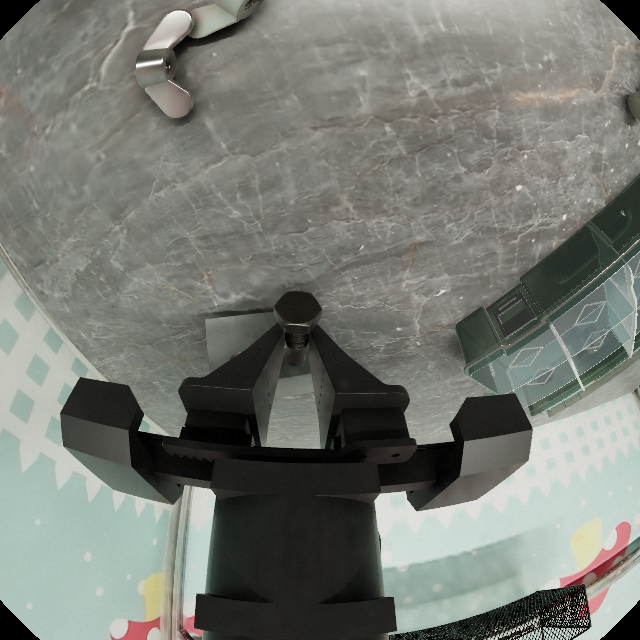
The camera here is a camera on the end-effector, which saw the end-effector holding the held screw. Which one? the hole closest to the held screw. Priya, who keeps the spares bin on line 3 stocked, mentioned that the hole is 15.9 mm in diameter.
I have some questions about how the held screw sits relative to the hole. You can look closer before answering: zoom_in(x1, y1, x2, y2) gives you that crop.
zoom_in(250, 280, 350, 380)
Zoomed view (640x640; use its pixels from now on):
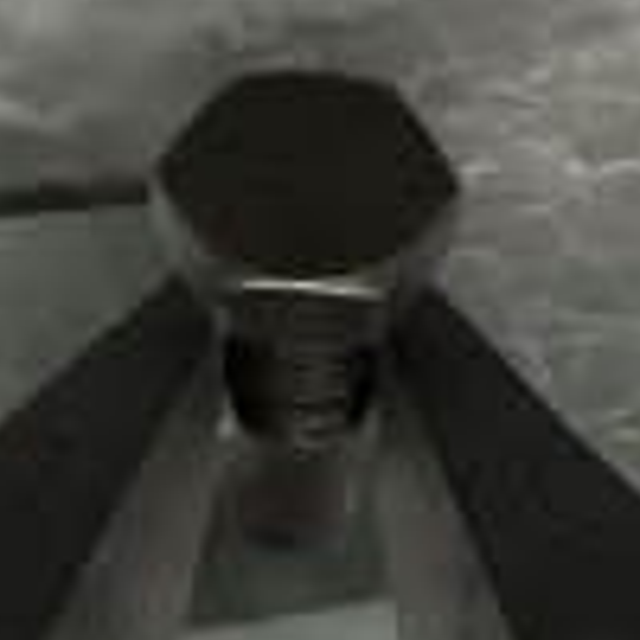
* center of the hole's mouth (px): [278, 482]
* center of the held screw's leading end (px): [300, 394]
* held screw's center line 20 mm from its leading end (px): [304, 271]
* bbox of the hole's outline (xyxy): [199, 419, 356, 547]
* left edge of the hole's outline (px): [200, 468]
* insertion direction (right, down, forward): [-0.17, 0.67, 0.72]
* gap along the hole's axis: 15.3 mm
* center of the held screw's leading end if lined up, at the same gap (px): [294, 387]
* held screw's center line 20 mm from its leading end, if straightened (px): [326, 250]
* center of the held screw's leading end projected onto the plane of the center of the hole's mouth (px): [283, 488]

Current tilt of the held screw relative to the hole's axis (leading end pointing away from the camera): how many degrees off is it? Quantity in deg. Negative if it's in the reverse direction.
+8

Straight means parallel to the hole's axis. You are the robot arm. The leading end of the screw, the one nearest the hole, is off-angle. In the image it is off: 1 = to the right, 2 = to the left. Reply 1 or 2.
1

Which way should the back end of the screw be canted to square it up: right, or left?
It should be canted right.
